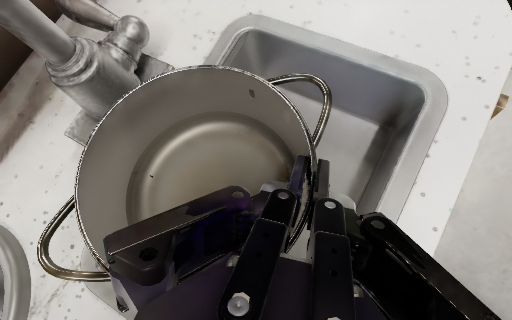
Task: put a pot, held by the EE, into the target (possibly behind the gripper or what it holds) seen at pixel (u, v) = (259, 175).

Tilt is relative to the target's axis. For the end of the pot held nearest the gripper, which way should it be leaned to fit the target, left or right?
left
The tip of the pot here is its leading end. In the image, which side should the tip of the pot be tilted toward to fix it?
Right
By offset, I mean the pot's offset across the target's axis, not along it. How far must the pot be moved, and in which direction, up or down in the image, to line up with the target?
14.7 mm up
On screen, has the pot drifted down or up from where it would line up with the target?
Down
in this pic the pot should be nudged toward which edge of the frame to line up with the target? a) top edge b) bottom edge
a
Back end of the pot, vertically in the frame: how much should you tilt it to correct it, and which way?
2°, down
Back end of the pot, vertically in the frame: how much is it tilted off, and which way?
2°, up
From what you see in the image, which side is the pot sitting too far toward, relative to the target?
The left
